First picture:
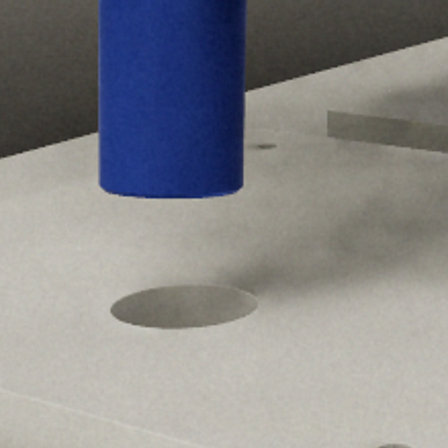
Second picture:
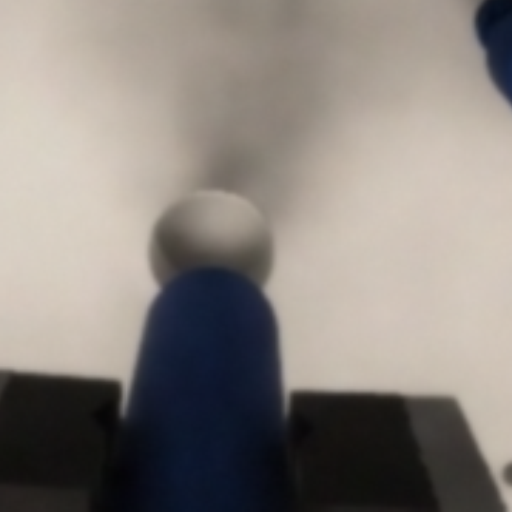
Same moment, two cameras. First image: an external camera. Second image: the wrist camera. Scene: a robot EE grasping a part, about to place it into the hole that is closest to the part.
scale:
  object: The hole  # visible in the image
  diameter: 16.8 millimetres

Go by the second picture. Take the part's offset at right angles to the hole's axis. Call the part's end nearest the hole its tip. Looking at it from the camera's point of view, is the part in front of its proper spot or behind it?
behind
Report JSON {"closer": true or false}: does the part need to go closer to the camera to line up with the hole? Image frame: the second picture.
{"closer": true}
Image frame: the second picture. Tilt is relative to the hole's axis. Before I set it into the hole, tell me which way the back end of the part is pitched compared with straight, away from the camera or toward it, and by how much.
Toward the camera by 7°
